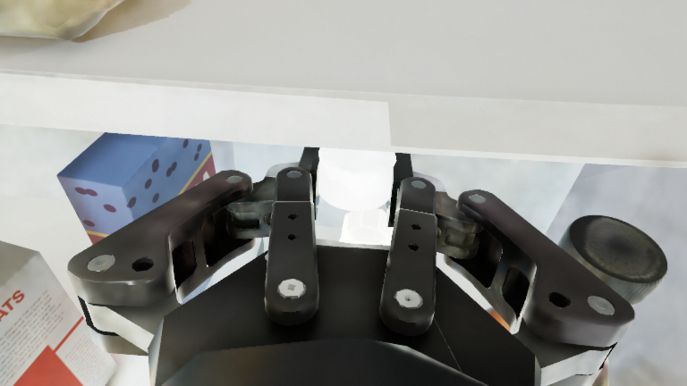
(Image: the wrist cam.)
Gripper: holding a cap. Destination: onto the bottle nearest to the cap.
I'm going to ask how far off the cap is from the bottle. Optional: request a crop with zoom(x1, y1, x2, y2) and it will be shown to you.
zoom(270, 140, 450, 320)
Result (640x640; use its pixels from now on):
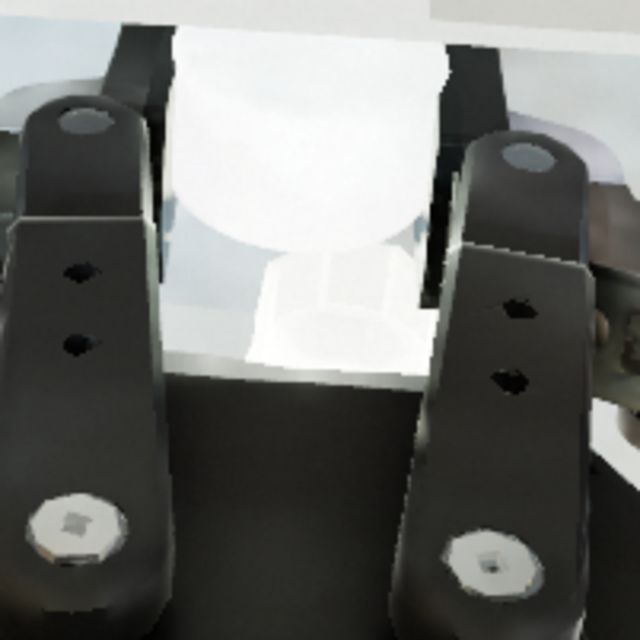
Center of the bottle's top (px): [352, 303]
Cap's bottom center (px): [298, 170]
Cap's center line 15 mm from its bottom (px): [310, 57]
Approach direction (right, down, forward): [-0.06, 0.74, 0.67]
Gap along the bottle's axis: 23.7 mm
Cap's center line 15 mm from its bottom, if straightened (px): [309, 66]
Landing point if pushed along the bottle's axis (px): [284, 312]
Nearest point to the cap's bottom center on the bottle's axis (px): [373, 162]
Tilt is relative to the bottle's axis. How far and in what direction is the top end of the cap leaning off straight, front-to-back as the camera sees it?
6° away from the camera
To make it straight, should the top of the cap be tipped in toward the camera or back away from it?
It should be tipped 6 degrees in toward the camera.
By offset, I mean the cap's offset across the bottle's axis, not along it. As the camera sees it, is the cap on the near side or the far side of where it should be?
the near side
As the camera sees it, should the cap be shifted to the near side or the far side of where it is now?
the far side
